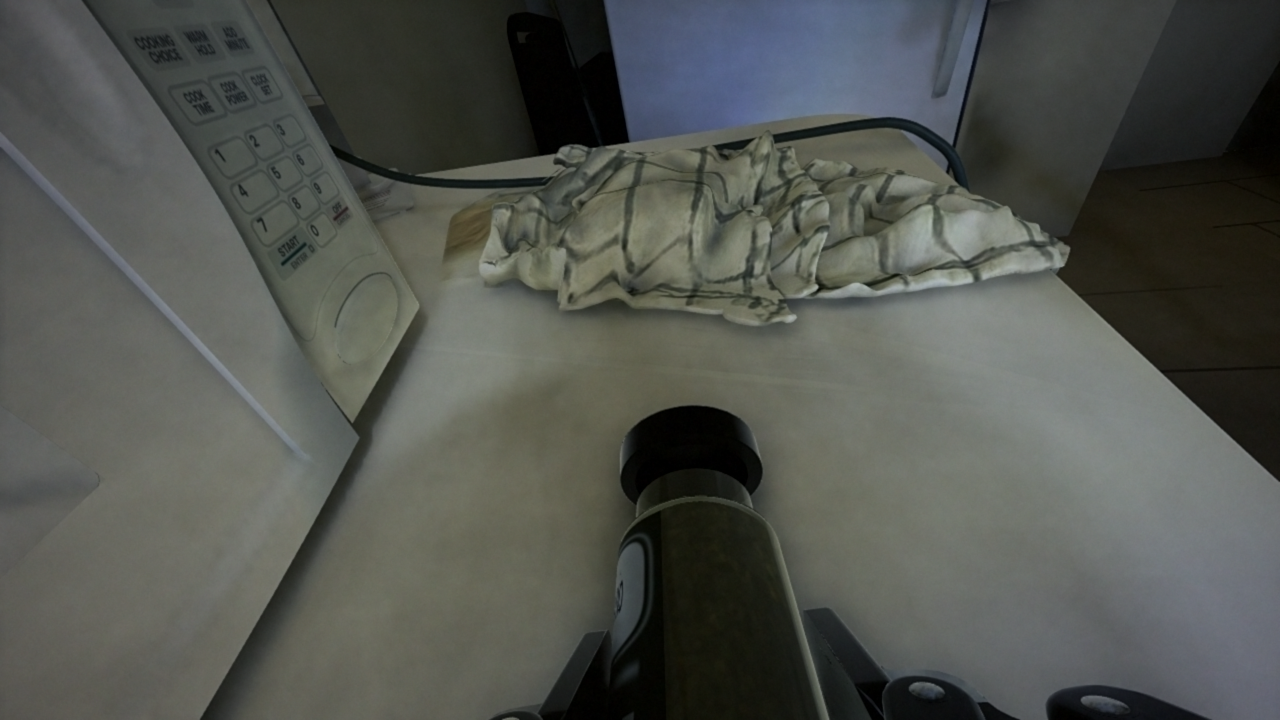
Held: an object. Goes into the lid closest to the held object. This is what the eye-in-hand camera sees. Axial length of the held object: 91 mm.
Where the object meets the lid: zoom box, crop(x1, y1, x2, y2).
crop(380, 280, 820, 720)
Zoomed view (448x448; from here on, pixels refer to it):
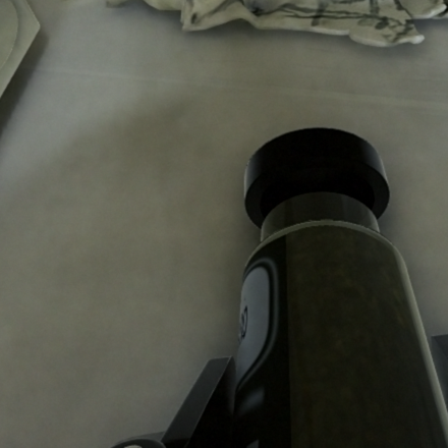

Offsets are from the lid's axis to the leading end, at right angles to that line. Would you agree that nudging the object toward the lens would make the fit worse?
No

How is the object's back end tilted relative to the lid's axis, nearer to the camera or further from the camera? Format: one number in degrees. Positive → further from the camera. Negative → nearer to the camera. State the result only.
-9

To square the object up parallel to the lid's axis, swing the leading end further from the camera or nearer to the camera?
Nearer
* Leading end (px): (319, 234)
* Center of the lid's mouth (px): (316, 204)
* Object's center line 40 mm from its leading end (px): (334, 378)
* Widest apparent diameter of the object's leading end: 117 px
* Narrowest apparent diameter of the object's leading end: 79 px
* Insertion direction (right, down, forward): [-0.02, -0.64, 0.77]
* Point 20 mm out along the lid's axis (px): (324, 266)
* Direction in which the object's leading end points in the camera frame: [0.02, -0.52, 0.85]
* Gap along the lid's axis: 8.3 mm
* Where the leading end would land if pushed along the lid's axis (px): (316, 210)
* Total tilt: 9 degrees
